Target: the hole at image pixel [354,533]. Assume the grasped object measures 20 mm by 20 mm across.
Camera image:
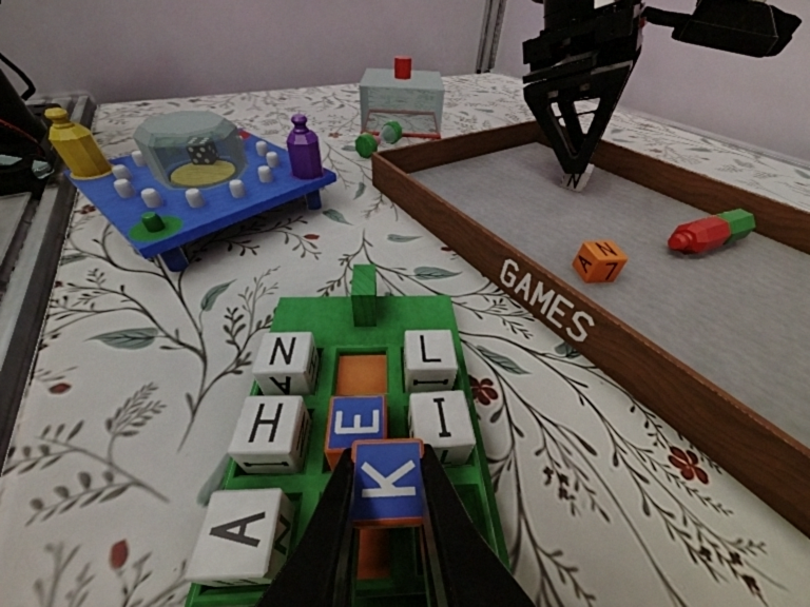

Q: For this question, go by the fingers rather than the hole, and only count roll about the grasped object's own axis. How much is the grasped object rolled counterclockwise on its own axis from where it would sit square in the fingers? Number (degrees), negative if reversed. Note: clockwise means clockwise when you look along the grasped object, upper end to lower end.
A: 0
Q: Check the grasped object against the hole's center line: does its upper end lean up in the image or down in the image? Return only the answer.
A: down
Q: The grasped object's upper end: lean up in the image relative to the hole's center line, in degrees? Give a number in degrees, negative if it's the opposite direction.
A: -7
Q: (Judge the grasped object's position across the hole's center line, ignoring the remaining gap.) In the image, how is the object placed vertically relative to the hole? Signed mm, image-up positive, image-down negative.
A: +10.0 mm
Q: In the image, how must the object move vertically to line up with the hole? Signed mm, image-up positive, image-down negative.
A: -10.0 mm
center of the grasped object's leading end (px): (388, 489)
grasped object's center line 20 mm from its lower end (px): (388, 478)
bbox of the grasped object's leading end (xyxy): [354, 453, 422, 530]
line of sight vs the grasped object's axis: 7°
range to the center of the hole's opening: 12.3 cm
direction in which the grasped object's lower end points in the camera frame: [-0.04, 0.60, 0.80]
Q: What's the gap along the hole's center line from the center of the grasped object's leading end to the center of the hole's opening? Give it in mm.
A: Can't tell exactly from nearly end-on: about 5 to 18 mm. A side view would help.
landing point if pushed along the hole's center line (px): (388, 496)
